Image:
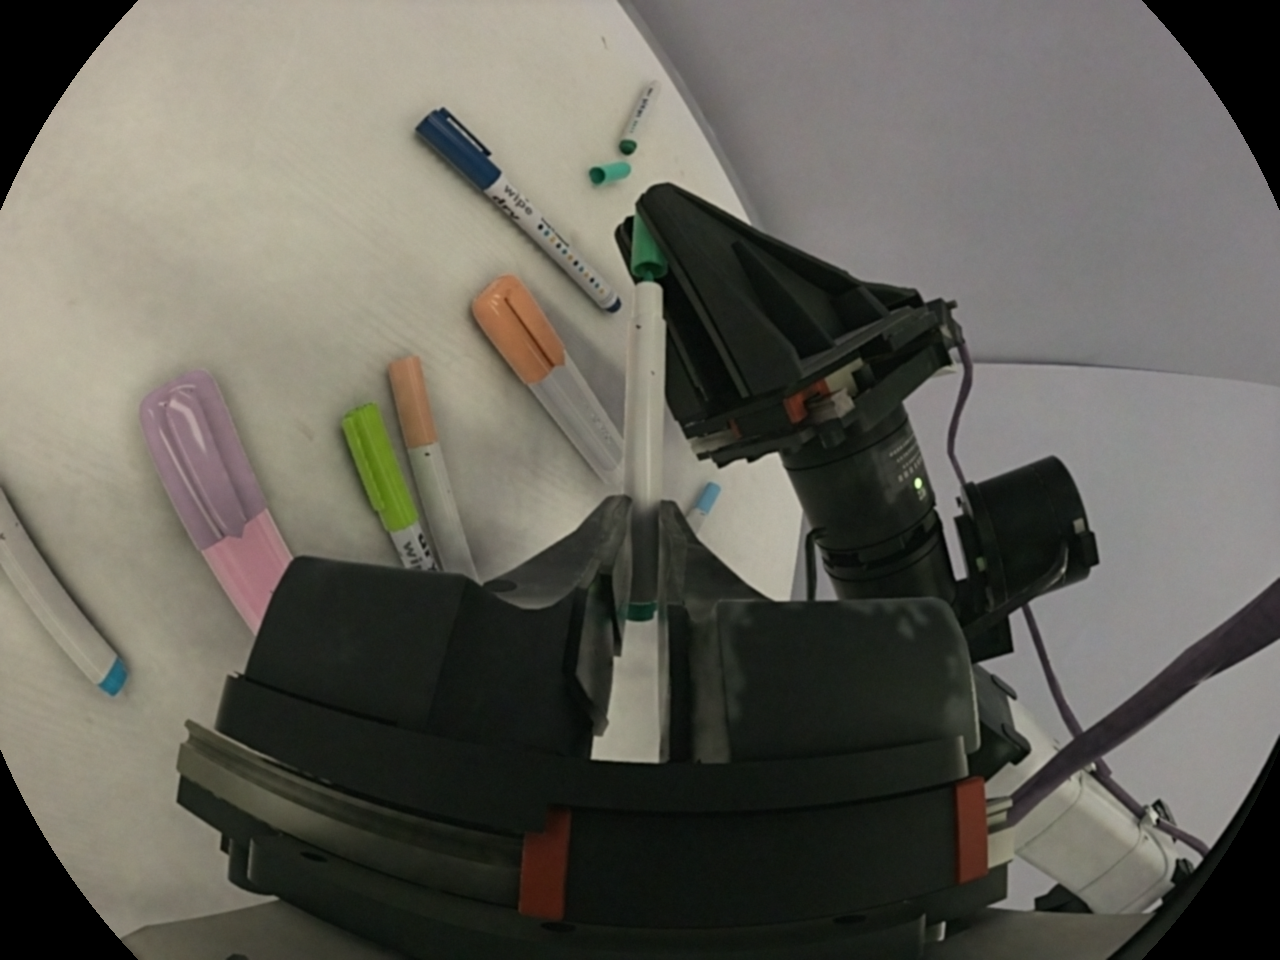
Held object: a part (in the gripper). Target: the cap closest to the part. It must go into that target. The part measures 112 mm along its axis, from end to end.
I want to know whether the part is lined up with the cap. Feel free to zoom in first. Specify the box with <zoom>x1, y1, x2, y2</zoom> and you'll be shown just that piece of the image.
<zoom>560, 240, 710, 390</zoom>
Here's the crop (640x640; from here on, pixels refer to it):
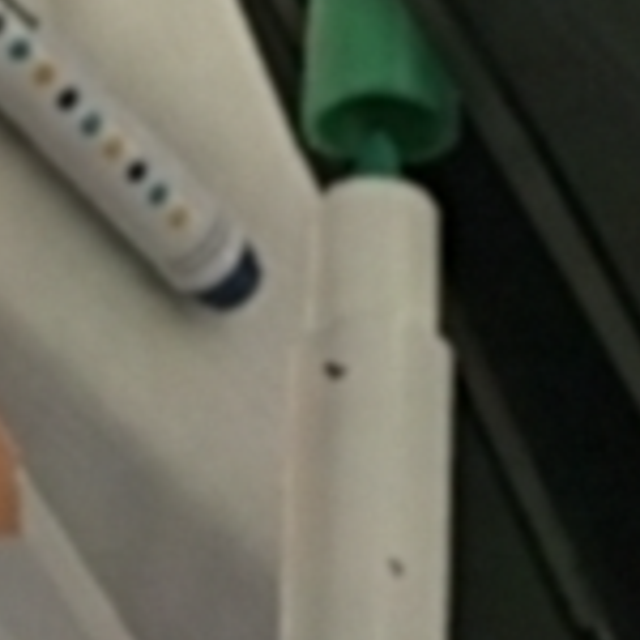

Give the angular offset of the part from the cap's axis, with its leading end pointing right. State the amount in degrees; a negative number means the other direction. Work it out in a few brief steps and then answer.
Leading end at [377, 134]
30 mm back along its center line: [367, 489]
If it were straight, that would be at [362, 481]
The difference has a component of 5.7 px right
At about 13.65 px/mm, that's 5.7 / 13.65 = 0.4 mm
Its back end leans asin(0.4 / 30) = 1° that way, so its leading end points left
Answer: -1

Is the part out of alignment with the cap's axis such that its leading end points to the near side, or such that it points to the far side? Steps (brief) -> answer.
Leading end at [377, 134]
30 mm back along its center line: [367, 489]
If it were straight, that would be at [362, 481]
The difference has a component of 8.5 px to the far side
At about 5.06 px/mm, that's 8.5 / 5.06 = 1.7 mm
Its back end leans asin(1.7 / 30) = 3° that way, so its leading end points to the near side
Answer: near side
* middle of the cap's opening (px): [380, 128]
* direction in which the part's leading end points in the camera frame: [0.03, -1.00, 0.06]

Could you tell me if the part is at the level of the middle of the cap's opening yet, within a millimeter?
yes
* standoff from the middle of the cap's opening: 0.7 mm
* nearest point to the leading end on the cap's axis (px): [379, 135]
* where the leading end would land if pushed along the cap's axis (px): [377, 127]
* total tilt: 3 deg
